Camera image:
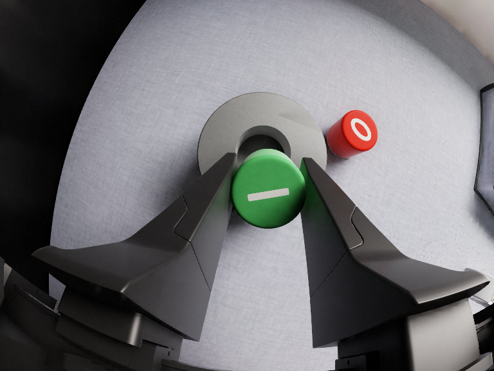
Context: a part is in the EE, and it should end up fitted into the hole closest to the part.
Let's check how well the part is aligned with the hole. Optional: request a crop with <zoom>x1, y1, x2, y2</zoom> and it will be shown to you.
<zoom>190, 110, 370, 290</zoom>
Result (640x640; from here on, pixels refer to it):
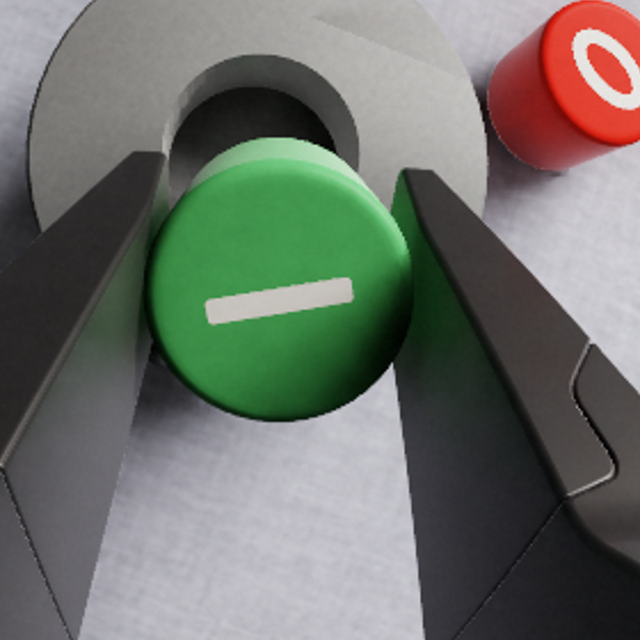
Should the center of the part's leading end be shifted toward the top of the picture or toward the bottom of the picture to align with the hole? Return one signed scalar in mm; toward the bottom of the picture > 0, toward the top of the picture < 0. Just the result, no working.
-14.1
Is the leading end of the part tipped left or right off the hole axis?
right
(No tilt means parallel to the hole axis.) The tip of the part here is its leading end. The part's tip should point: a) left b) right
a
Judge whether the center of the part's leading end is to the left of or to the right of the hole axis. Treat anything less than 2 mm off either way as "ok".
ok
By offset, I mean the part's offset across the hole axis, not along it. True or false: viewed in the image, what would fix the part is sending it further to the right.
False
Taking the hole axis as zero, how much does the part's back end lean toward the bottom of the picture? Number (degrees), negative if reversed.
17
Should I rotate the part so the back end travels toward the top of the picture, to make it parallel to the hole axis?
yes
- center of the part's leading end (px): [276, 239]
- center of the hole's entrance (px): [262, 148]
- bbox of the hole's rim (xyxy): [162, 54, 359, 247]
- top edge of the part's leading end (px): [275, 136]
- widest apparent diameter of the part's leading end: 204 px
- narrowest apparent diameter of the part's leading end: 199 px
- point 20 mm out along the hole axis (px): [274, 115]
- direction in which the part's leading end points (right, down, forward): [0.08, -0.25, 0.97]
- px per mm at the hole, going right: 6.7
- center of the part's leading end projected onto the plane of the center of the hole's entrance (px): [272, 243]
